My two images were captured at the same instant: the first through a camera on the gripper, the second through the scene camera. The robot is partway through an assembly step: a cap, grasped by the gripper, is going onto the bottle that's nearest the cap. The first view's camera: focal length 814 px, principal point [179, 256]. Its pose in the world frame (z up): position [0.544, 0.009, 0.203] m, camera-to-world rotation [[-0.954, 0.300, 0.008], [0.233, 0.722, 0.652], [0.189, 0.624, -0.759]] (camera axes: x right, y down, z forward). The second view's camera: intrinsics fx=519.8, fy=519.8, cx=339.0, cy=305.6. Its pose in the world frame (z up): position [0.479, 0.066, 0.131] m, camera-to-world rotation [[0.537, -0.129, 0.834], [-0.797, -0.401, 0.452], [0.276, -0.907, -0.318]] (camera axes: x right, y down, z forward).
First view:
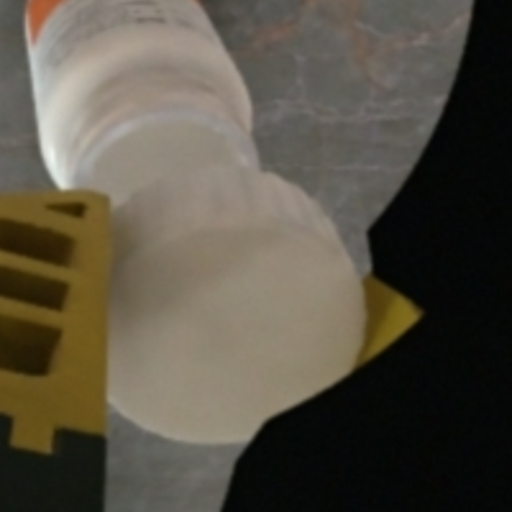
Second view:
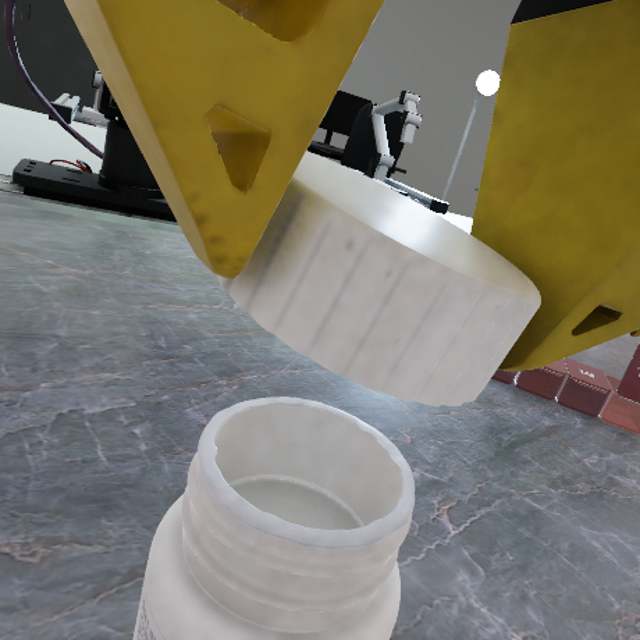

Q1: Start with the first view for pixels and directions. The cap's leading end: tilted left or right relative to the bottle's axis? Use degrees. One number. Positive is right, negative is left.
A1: 3
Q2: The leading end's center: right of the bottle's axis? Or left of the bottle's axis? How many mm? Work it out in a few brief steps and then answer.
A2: Leading end at [214, 284], bottle at [168, 195]
Gap along the axis ≈ 27.1 mm
Pushed straight on, it lands at [181, 189]
Its miss has a component of 14.5 px right
Scale that way ≈ 5.42 px/mm
Offset = 14.5 / 5.42 = 2.7 mm
Final answer: 2.7 mm right
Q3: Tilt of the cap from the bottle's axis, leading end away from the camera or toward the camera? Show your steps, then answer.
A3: Leading end at [214, 284]
10 mm back along its center line: [222, 320]
If it were straight, that would be at [229, 328]
The difference has a component of 8.4 px toward the camera
At about 4.65 px/mm, that's 8.4 / 4.65 = 1.8 mm
Its tail end leans asin(1.8 / 10) = 10° that way, so its leading end points away from the camera
Final answer: away
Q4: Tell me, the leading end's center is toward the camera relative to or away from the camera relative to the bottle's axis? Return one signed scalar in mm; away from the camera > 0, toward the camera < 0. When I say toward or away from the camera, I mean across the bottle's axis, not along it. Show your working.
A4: The first view: leading end at [214, 284], bottle at [168, 195]
The second view: leading end at [351, 306], bottle at [311, 455]
Let g be the gap along the axis, d the offset away from the first view's camera, and s the offset to the right in the first view
s ≈ 2.7 mm
In the first view it looks 15.8 mm out along the axis: 0.59 g + 0.81 d - 0.01 s = 15.8
In the second view it looks -0.9 mm across the axis (right is positive): -0.9 d - 0.43 s = -0.9
Solving: g = 27.2 mm, d = -0.3 mm
Final answer: -0.3
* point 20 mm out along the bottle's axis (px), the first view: [189, 263]
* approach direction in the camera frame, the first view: [-0.19, -0.62, 0.76]
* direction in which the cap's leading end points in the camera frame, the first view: [-0.08, -0.50, 0.86]
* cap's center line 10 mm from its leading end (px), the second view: [385, 245]
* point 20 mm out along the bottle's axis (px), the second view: [345, 346]
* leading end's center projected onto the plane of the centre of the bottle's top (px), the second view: [302, 462]
